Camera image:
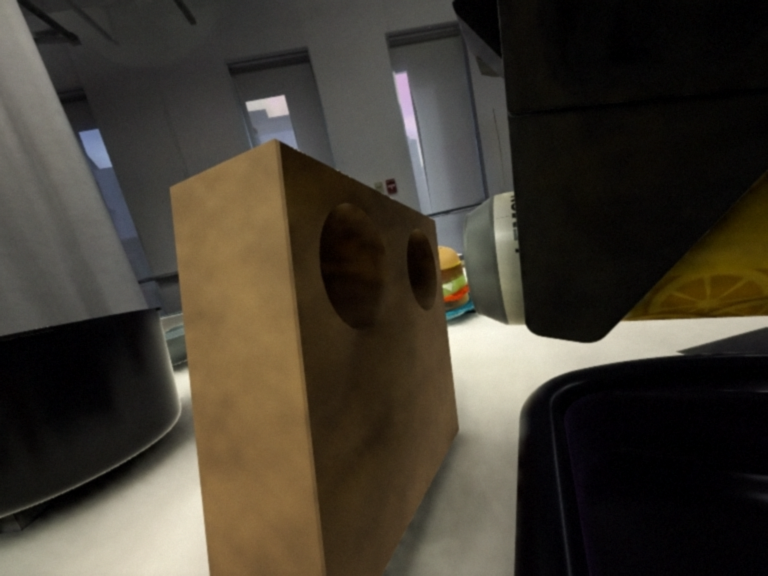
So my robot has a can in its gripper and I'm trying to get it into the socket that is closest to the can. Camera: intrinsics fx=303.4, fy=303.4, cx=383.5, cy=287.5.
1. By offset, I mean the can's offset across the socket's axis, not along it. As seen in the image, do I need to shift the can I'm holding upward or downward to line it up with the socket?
upward
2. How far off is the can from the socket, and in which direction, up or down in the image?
4 mm down
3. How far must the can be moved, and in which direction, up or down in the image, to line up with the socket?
4 mm up
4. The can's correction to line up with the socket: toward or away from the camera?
Toward
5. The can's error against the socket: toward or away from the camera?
Away
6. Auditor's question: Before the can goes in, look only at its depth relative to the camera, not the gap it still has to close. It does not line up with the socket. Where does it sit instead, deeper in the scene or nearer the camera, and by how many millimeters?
Deeper in the scene, 1 mm
